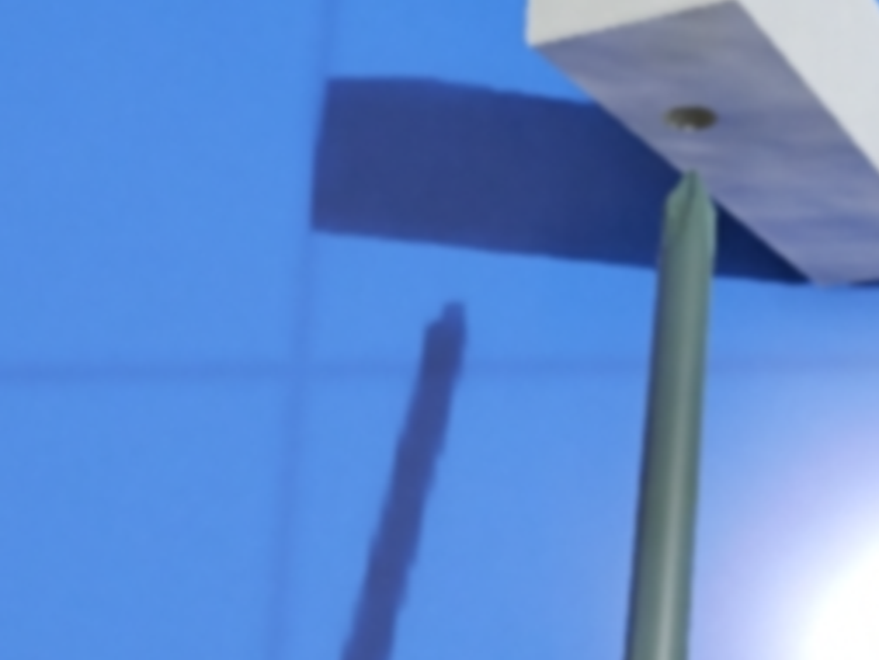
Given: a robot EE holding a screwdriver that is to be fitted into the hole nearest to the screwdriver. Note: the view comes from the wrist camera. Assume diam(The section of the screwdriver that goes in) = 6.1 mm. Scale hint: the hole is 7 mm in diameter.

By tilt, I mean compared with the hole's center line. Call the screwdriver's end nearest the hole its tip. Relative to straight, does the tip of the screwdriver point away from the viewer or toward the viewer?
away
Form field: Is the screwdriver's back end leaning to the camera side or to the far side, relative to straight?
The back end leans 11° to the camera side.
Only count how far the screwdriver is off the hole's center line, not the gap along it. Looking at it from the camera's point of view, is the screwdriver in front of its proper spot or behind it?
front
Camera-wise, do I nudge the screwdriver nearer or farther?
farther
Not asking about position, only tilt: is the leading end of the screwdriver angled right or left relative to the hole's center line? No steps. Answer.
right
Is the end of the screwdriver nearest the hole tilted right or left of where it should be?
right
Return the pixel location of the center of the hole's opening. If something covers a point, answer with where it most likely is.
(689, 118)
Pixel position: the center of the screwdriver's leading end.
(692, 173)
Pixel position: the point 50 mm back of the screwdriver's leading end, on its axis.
(660, 603)
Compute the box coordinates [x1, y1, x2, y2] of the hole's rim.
[661, 106, 717, 130]
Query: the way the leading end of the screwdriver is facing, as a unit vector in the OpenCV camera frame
[0.07, -0.87, 0.48]
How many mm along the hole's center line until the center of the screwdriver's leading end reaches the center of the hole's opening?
10 mm
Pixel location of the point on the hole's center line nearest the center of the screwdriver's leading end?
(689, 193)
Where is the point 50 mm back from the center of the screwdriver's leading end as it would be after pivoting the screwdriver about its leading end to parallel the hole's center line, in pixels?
(692, 620)
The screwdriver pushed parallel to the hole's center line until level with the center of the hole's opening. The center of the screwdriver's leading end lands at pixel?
(692, 96)
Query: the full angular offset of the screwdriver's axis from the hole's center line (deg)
12°
